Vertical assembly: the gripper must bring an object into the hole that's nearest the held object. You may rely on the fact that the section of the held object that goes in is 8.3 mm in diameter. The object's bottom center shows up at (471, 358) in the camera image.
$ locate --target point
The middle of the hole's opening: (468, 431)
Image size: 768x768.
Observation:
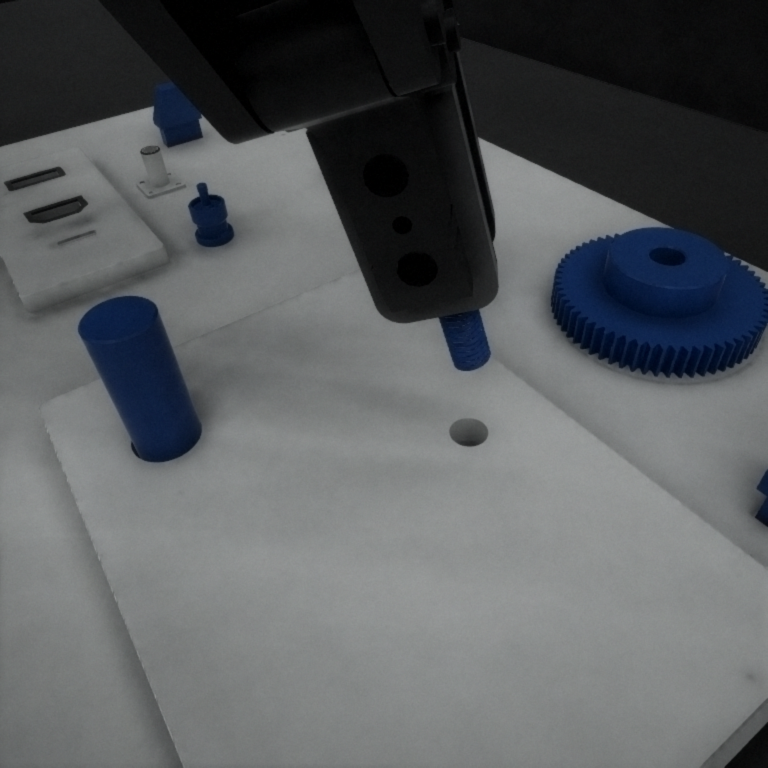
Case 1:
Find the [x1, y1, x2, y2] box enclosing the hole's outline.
[449, 417, 487, 445]

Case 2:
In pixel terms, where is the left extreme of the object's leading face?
(452, 361)

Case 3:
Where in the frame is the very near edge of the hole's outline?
(467, 445)

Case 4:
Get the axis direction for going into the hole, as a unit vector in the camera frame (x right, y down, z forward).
[0.05, 0.73, 0.69]

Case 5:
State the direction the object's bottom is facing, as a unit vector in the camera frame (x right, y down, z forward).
[0.32, 0.72, 0.61]

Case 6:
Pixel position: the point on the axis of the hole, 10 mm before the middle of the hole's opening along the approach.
(470, 401)

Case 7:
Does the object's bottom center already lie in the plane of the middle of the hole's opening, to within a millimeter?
No

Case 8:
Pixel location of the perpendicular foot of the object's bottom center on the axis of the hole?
(472, 358)

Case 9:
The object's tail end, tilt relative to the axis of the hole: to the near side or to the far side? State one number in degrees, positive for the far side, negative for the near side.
1

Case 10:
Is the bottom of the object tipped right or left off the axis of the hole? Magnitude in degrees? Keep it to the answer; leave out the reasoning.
Right, 16°

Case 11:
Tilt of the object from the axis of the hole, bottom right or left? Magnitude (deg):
Right, 16°
